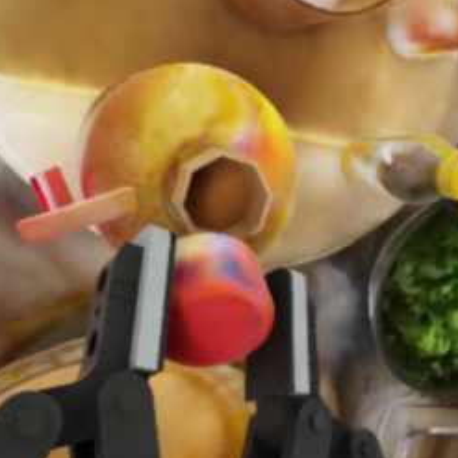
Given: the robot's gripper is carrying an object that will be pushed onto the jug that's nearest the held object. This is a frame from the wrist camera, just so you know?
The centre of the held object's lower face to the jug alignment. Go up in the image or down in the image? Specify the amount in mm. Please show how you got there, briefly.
Leading end at (201, 277), jug at (226, 201)
Gap along the axis ≈ 8.8 mm
Pushed straight on, it lands at (196, 270)
Its miss has a component of 67.5 px down in the image
Scale that way ≈ 3.12 px/mm
Offset = 67.5 / 3.12 = 21.6 mm
Answer: 21.6 mm up

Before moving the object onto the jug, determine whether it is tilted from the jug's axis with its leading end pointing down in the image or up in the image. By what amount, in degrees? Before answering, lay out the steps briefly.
Leading end at (201, 277)
20 mm back along its center line: (213, 326)
If it were straight, that would be at (213, 298)
The difference has a component of 30.4 px down in the image
At about 3.46 px/mm, that's 30.4 / 3.46 = 8.8 mm
Its back end leans asin(8.8 / 20) = 26° that way, so its leading end points up in the image
Answer: 26° up

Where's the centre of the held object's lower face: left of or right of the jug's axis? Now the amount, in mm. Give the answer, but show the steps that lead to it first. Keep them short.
Leading end at (201, 277), jug at (226, 201)
Gap along the axis ≈ 8.8 mm
Pushed straight on, it lands at (196, 270)
Its miss has a component of 32.2 px left
Scale that way ≈ 3.13 px/mm
Offset = 32.2 / 3.13 = 10.3 mm
Answer: 10.3 mm left

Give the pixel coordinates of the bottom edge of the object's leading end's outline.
(199, 318)

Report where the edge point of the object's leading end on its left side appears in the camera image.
(140, 282)

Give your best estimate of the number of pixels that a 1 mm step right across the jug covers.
3.1

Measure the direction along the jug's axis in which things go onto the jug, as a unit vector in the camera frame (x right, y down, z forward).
[-0.27, -0.30, 0.91]

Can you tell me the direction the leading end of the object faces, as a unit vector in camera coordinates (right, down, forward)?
[-0.24, -0.69, 0.68]

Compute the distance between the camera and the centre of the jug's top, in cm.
15.3 cm

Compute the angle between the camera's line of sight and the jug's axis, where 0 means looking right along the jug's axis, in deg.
14

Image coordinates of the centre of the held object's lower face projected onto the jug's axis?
(233, 204)
